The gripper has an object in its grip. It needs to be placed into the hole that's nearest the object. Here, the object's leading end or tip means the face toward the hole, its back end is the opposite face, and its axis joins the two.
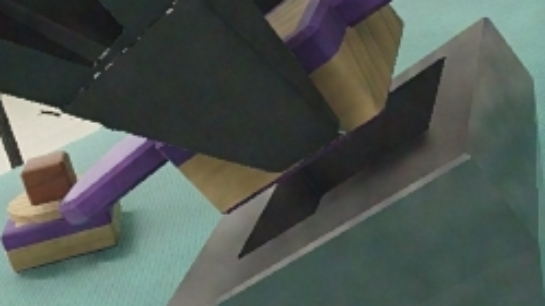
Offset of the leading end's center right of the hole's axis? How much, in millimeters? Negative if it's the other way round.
0.2
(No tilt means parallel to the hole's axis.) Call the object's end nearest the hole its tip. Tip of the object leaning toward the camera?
No
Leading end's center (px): (319, 119)
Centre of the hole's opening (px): (345, 153)
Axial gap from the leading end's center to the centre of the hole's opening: 6.9 mm
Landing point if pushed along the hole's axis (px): (346, 152)
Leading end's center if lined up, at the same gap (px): (318, 120)
